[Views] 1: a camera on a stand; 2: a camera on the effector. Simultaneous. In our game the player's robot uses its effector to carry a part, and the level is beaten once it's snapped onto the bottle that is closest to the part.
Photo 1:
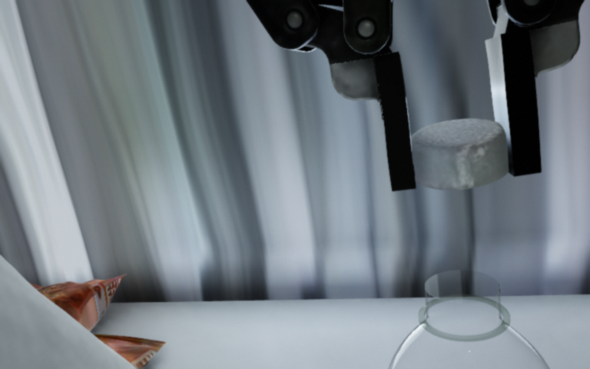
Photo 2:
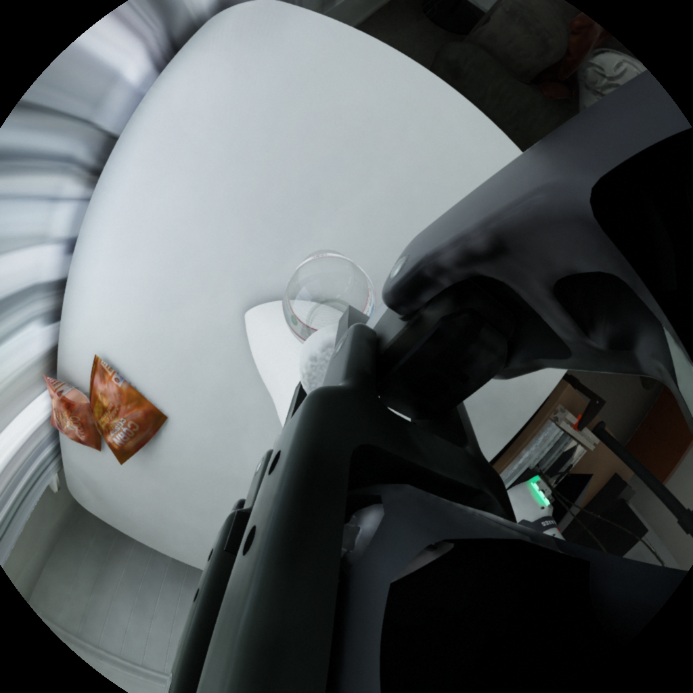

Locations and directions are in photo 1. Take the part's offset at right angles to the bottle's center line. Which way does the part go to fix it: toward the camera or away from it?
Toward the camera, 1 mm.

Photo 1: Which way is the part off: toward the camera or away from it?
Away from the camera, 1 mm.

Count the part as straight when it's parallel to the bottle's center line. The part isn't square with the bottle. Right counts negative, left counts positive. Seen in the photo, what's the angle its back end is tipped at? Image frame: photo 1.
2.2°

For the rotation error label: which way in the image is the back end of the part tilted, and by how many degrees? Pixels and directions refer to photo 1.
Left, 2.2°

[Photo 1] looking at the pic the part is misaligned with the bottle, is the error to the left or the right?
to the right

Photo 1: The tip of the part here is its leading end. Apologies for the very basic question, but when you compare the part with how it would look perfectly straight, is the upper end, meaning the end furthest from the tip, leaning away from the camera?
No

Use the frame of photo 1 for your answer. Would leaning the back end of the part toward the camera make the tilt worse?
Yes

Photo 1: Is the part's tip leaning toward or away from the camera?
It's leaning away from the camera.
